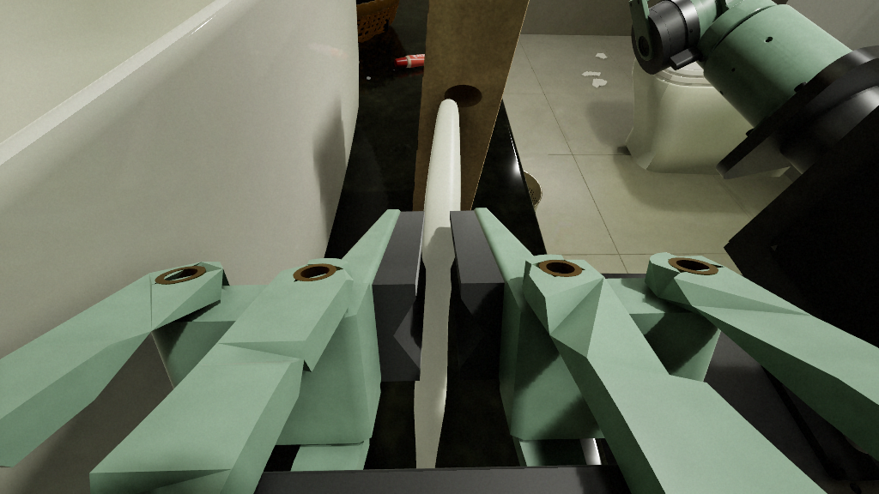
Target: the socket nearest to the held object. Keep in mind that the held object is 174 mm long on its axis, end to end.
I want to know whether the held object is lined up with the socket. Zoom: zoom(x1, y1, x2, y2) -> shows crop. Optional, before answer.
zoom(370, 80, 530, 240)
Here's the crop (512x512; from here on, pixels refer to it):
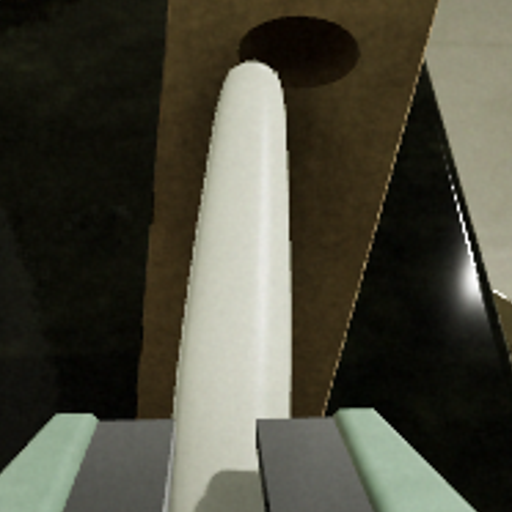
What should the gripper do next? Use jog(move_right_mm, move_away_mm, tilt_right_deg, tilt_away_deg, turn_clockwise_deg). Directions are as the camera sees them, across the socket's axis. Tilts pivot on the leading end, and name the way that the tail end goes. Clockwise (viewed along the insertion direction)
jog(5.1, 0.2, 1, -28, 0)
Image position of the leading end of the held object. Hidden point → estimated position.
(253, 62)
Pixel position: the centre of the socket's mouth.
(298, 53)
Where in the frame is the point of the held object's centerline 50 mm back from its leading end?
(226, 483)
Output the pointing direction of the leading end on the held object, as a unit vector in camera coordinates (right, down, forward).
[0.06, -0.98, 0.19]
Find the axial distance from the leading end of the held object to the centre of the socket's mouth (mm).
2.8 mm
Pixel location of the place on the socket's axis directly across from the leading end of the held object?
(298, 65)
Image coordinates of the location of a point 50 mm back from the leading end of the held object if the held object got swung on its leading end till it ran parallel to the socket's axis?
(234, 351)
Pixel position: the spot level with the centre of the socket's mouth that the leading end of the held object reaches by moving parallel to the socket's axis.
(254, 50)
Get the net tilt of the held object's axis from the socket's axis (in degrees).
28.0°
